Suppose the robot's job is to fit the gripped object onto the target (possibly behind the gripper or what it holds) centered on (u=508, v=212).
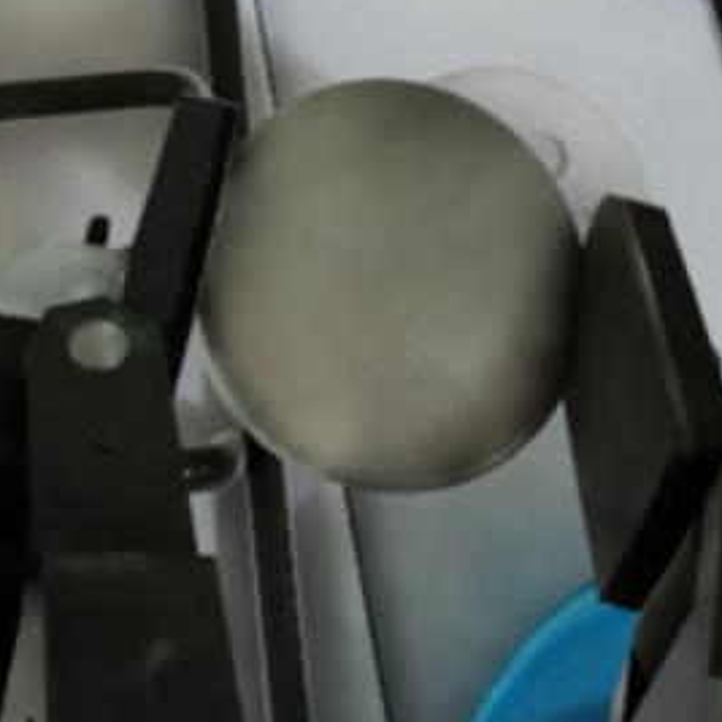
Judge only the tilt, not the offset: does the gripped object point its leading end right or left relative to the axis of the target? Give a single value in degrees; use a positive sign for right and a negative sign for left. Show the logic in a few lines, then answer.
Leading end at [371, 284]
10 mm back along its center line: [388, 275]
If it were straight, that would be at [380, 280]
The difference has a component of 8.0 px right
At about 8.74 px/mm, that's 8.0 / 8.74 = 0.9 mm
Its tail end leans asin(0.9 / 10) = 5° that way, so its leading end points left
Answer: -5
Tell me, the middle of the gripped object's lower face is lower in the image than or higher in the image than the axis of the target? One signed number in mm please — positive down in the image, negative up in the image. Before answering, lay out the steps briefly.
Leading end at [371, 284], target at [508, 212]
Gap along the axis ≈ 5.6 mm
Pushed straight on, it lands at [367, 287]
Its miss has a component of 74.4 px down in the image
Scale that way ≈ 8.18 px/mm
Offset = 74.4 / 8.18 = 9.1 mm
Answer: 9.1
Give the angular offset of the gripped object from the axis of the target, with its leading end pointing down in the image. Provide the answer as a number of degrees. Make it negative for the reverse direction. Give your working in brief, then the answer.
Leading end at [371, 284]
10 mm back along its center line: [388, 275]
If it were straight, that would be at [380, 280]
The difference has a component of 5.0 px up in the image
At about 9.15 px/mm, that's 5.0 / 9.15 = 0.5 mm
Its tail end leans asin(0.5 / 10) = 3° that way, so its leading end points down in the image
Answer: 3
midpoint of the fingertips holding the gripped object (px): [399, 201]
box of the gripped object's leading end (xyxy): [187, 103, 550, 488]
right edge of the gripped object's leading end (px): [550, 286]
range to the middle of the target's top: 17.2 cm
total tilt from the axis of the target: 6°
